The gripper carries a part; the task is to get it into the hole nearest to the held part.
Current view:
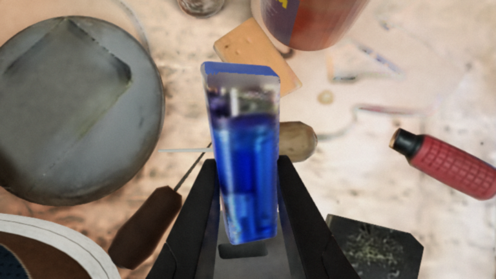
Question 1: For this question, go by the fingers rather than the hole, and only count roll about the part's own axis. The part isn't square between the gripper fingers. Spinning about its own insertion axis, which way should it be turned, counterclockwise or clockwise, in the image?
clockwise

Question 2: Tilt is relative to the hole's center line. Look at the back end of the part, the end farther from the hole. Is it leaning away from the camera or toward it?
Toward it

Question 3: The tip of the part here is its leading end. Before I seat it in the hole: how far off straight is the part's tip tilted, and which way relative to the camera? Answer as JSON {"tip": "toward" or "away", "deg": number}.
{"tip": "away", "deg": 12}

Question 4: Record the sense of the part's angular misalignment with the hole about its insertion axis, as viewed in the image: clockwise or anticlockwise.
anticlockwise

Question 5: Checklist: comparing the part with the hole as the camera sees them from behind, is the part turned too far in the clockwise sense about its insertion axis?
No

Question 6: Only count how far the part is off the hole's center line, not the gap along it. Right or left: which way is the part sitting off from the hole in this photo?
right

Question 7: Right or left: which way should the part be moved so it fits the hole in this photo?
left

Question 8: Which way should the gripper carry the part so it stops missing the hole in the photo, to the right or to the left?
It should carry it to the left.
